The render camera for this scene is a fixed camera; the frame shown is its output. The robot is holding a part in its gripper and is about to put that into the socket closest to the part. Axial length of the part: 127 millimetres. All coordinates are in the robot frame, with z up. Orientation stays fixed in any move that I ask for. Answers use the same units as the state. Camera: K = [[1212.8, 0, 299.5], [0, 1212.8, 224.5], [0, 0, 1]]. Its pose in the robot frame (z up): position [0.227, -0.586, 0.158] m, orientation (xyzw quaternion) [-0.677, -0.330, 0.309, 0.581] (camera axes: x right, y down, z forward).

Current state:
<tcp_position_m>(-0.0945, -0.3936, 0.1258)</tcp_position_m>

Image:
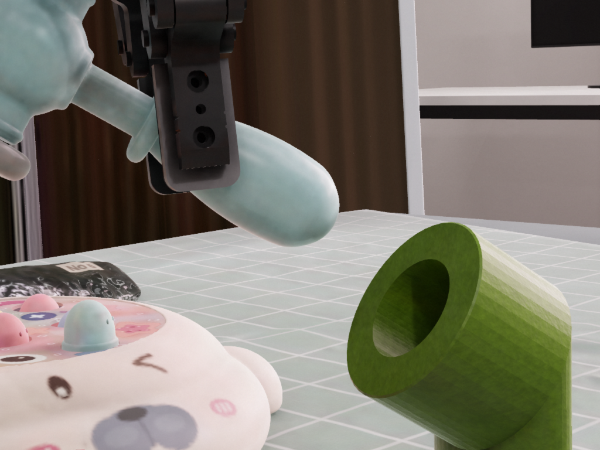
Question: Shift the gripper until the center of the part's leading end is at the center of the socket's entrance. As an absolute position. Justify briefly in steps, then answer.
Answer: Now at (-0.0945, -0.3936, 0.1258)
Move by (0.0197, 0.0143, -0.0262)
x: -0.0945 + 0.0197 = -0.0748
y: -0.3936 + 0.0143 = -0.3793
z: 0.1258 - 0.0262 = 0.0996
So: (-0.0748, -0.3793, 0.0996)
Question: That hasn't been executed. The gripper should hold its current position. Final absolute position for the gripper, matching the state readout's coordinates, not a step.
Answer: (-0.0945, -0.3936, 0.1258)
